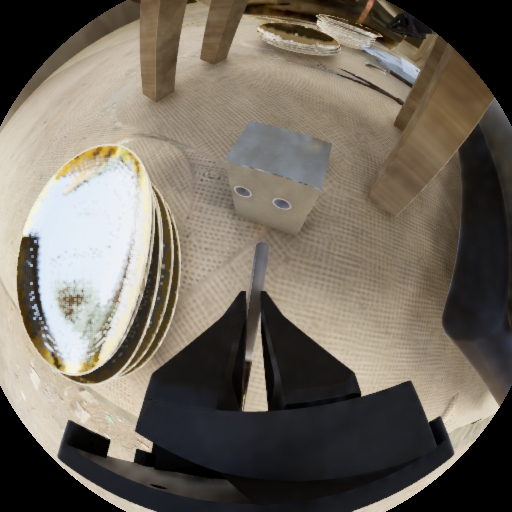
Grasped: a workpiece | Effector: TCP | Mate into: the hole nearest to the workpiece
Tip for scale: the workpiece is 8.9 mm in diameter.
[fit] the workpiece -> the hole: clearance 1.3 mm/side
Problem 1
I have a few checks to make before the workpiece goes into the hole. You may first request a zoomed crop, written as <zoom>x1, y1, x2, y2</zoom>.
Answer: <zoom>190, 170, 350, 330</zoom>
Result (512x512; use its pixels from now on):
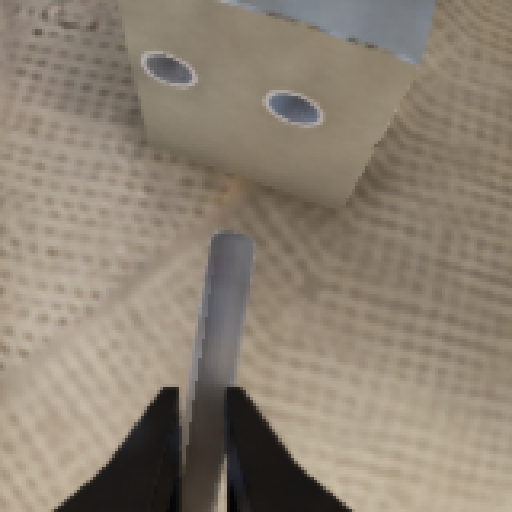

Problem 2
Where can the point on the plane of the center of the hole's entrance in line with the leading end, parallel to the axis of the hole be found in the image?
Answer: [288, 88]

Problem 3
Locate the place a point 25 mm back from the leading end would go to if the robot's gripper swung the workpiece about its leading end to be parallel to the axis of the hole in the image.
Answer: [188, 357]

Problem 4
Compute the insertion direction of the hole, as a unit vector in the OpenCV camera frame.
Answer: [0.34, -0.91, 0.22]

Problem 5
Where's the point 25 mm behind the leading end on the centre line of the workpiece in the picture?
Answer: [214, 364]

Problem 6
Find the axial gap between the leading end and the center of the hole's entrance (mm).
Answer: 34

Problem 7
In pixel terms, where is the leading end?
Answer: [234, 234]

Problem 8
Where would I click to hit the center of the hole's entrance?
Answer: [293, 109]

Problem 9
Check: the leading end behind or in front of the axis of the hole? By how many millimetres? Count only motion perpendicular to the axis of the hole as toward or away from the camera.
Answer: 7 mm in front

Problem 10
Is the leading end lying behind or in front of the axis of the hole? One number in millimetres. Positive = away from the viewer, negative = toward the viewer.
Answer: -7

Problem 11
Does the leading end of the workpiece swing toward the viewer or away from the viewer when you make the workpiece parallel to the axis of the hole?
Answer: Away

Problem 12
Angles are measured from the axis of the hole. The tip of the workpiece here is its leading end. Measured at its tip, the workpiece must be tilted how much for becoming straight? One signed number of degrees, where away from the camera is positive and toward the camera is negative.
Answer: +7°

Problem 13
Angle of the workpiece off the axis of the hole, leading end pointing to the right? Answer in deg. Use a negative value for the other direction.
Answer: -12

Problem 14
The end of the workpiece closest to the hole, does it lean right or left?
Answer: It leans left.

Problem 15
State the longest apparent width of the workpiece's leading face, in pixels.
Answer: 46

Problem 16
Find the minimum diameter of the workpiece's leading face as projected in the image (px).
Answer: 8
